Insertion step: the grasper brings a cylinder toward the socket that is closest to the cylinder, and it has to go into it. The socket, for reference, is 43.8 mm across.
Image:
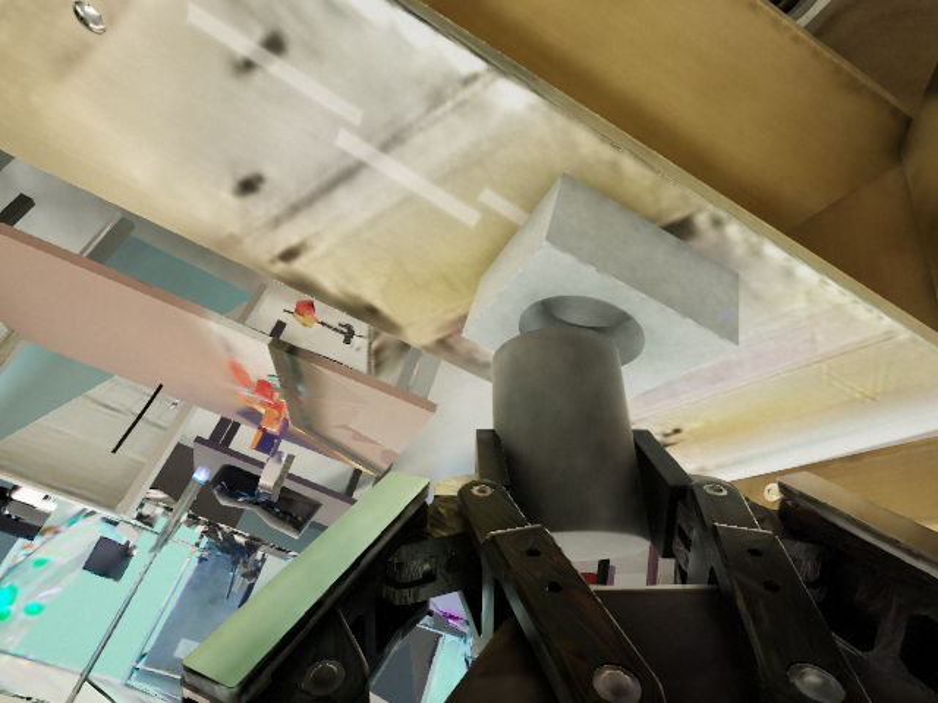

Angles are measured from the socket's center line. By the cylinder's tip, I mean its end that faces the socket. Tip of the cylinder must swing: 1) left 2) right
2

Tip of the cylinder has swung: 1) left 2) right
1

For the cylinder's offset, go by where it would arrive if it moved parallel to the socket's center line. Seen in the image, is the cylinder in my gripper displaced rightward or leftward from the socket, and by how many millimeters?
Leftward, 6.7 mm

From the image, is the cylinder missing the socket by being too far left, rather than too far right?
Yes
